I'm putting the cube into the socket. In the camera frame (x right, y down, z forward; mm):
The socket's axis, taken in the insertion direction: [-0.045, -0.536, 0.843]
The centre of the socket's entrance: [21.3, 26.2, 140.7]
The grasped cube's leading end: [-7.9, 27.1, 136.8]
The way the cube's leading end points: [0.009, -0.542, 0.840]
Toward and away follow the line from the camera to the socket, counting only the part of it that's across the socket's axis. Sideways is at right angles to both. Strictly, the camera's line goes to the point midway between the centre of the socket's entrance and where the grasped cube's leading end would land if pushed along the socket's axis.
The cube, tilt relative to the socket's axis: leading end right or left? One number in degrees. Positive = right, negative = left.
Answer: 3

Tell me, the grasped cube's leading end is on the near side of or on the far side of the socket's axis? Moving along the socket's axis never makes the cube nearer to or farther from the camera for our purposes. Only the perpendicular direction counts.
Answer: Near side

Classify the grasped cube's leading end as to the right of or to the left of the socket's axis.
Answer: Left
